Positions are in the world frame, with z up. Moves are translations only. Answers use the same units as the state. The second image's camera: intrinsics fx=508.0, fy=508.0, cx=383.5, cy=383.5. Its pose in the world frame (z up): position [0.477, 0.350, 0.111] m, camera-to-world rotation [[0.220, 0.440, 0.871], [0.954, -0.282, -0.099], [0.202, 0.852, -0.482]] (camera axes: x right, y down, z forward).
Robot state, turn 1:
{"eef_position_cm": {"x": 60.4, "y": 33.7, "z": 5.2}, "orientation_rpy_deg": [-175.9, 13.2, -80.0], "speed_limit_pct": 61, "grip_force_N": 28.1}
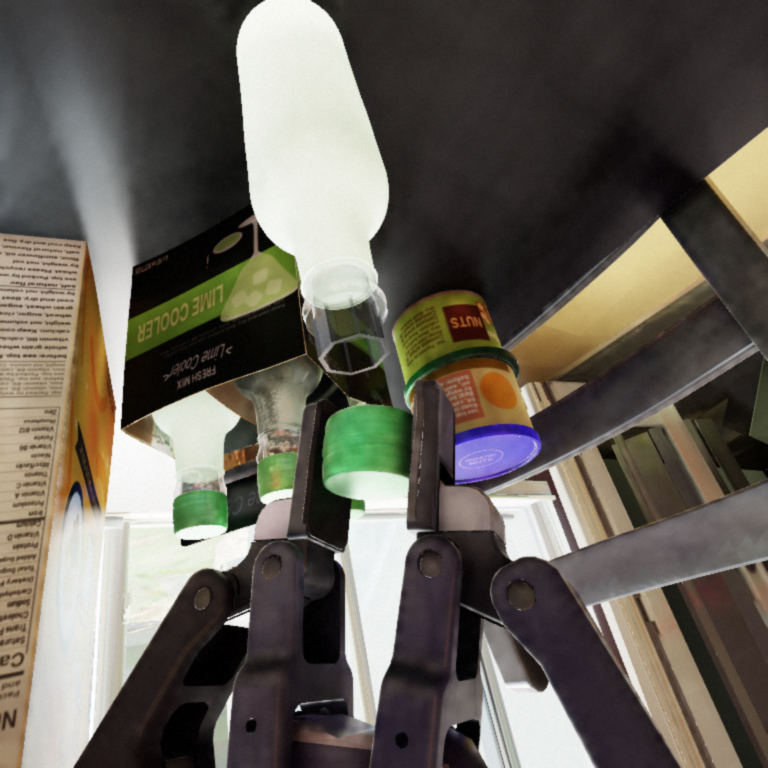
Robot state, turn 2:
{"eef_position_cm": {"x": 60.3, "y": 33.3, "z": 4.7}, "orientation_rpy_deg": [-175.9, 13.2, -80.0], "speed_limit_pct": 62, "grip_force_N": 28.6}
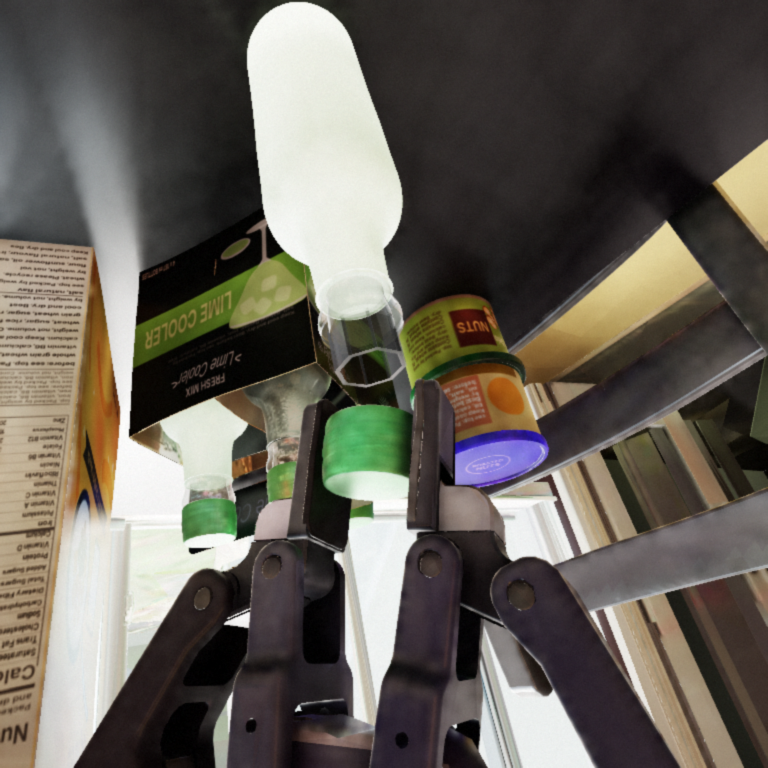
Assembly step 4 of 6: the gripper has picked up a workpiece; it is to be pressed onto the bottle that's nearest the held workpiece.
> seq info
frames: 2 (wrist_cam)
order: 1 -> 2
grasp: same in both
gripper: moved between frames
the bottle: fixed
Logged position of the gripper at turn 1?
{"x": 60.4, "y": 33.7, "z": 5.2}

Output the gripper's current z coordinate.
4.7 cm

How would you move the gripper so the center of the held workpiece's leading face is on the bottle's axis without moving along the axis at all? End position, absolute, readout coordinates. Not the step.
{"x": 60.3, "y": 33.6, "z": 4.7}
